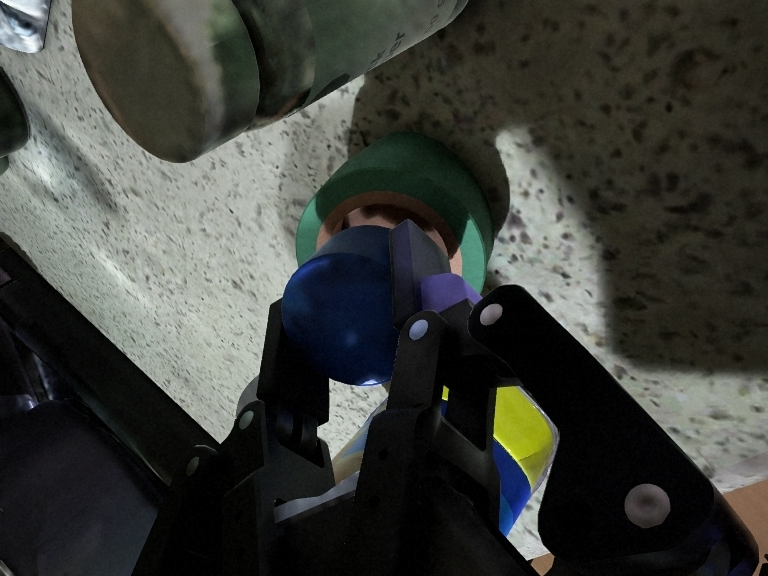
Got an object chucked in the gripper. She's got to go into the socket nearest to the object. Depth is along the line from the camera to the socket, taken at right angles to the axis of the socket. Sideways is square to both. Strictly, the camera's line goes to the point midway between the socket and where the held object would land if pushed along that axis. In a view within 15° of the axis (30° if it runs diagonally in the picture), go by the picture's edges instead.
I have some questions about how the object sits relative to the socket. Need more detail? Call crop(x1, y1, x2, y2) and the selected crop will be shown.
crop(250, 150, 490, 390)
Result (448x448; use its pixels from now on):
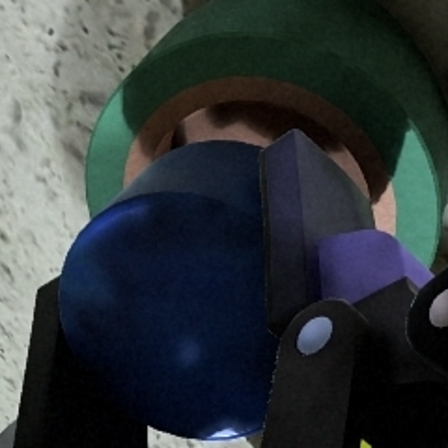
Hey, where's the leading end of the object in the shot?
[234, 254]
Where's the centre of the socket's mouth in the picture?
[256, 209]
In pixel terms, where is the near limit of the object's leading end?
[284, 152]
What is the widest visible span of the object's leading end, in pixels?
245
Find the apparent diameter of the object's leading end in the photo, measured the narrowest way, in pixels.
211
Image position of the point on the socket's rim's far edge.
[215, 295]
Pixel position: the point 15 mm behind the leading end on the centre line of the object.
[208, 292]
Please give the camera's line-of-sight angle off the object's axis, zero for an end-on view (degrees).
29
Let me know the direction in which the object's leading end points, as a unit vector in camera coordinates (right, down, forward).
[0.27, -0.40, 0.88]
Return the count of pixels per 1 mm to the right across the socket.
5.4
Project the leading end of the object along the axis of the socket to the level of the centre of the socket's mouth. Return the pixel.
[257, 206]
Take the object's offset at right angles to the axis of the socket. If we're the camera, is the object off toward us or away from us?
toward us
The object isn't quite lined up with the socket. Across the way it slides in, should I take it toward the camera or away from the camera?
away
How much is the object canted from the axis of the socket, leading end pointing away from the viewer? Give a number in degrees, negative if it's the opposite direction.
4
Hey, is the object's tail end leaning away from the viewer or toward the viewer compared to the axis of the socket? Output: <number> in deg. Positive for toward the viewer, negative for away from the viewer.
4
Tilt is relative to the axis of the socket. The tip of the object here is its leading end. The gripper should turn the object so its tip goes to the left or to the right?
So the tip goes to the left.
